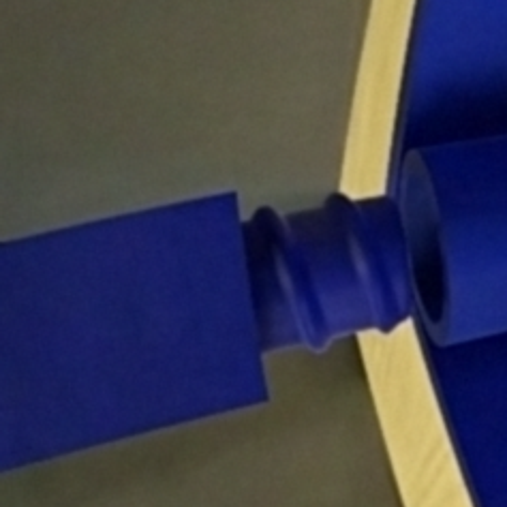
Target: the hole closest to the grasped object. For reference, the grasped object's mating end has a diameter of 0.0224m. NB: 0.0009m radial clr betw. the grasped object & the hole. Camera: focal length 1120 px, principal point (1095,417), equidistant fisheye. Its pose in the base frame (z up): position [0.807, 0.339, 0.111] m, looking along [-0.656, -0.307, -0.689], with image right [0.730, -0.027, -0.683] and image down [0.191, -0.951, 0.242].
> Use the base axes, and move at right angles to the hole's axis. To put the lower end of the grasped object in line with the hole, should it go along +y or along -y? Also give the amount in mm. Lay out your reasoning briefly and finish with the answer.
Move down in the image ≈ -0.7 mm, along [0.10, -0.99, 0.00]
Move farther from the camera ≈ 1.8 mm, along [-0.99, -0.10, 0.00]
y: -0.7 × -0.99 + 1.8 × -0.1 = 0.5 mm
Final answer: 0.5 mm +y

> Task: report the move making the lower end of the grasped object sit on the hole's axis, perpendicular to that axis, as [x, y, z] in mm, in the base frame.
[-1.9, 0.5, 0.0]

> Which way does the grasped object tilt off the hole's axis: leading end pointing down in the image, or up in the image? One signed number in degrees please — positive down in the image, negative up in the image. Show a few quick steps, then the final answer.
Leading end at (398,258)
50 mm back along its center line: (97,324)
If it were straight, that would be at (97,329)
The difference has a component of 4.9 px up in the image
At about 6.94 px/mm, that's 4.9 / 6.94 = 0.7 mm
Its back end leans asin(0.7 / 50) = 1° that way, so its leading end points down in the image
Final answer: 1

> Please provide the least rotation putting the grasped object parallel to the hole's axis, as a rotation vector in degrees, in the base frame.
[1, 2, 0]

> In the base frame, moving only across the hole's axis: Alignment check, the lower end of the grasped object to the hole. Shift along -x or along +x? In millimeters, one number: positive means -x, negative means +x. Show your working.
Move down in the image ≈ -0.7 mm, along [0.10, -0.99, 0.00]
Move farther from the camera ≈ 1.8 mm, along [-0.99, -0.10, 0.00]
x: -0.7 × 0.1 + 1.8 × -0.99 = -1.9 mm
Final answer: 1.9

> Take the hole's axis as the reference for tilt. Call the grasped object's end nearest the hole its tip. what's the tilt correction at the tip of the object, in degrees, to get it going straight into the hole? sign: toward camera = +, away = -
-2°

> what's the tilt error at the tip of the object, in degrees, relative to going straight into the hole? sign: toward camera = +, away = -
+2°
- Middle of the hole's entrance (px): (423,248)
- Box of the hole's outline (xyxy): [405, 171, 444, 324]
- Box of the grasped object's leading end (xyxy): [386, 193, 412, 321]
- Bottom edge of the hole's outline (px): (436,325)
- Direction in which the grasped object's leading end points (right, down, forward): [0.71, -0.22, 0.67]
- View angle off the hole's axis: 78°
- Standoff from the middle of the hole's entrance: 4.7 mm
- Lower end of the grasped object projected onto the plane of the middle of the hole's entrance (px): (426,252)
